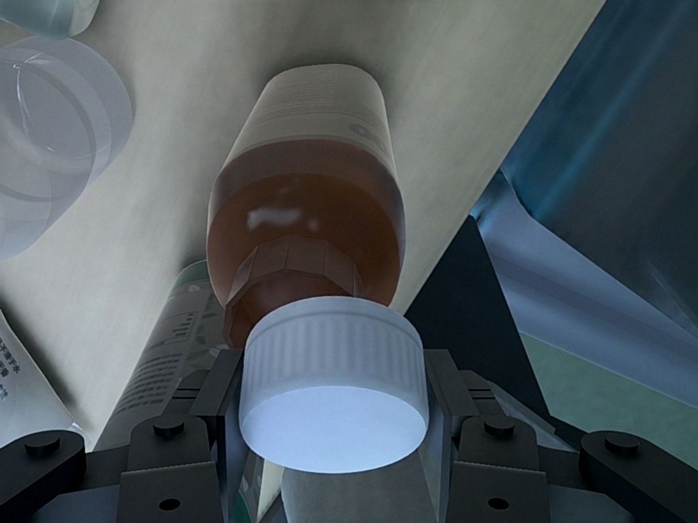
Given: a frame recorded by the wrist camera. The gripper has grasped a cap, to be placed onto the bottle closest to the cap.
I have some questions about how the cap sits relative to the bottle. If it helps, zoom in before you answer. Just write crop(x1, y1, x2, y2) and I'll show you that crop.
crop(160, 93, 590, 523)
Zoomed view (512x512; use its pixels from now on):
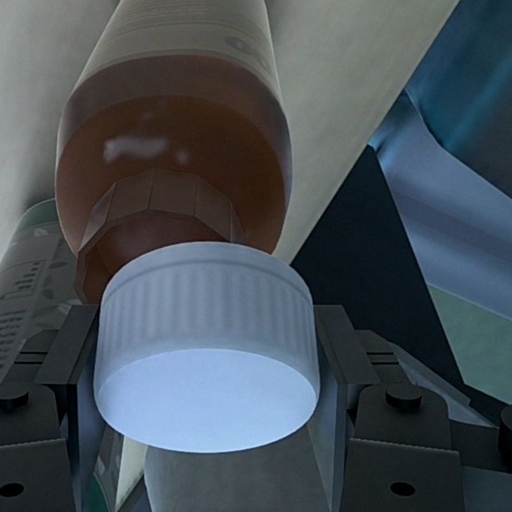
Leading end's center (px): (207, 303)
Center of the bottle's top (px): (159, 283)
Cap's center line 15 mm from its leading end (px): (207, 375)
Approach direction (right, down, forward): [0.01, -0.47, 0.88]
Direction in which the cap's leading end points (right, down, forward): [-0.01, -0.75, 0.67]
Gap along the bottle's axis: 0.007 m
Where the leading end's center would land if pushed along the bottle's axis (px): (208, 282)
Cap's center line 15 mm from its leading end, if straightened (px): (205, 354)
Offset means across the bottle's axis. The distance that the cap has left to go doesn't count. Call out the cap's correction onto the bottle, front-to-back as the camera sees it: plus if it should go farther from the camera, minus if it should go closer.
+1 mm
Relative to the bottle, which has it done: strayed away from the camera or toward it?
toward
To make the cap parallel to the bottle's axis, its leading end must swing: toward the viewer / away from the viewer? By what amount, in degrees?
20° away
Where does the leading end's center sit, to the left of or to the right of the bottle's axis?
Right
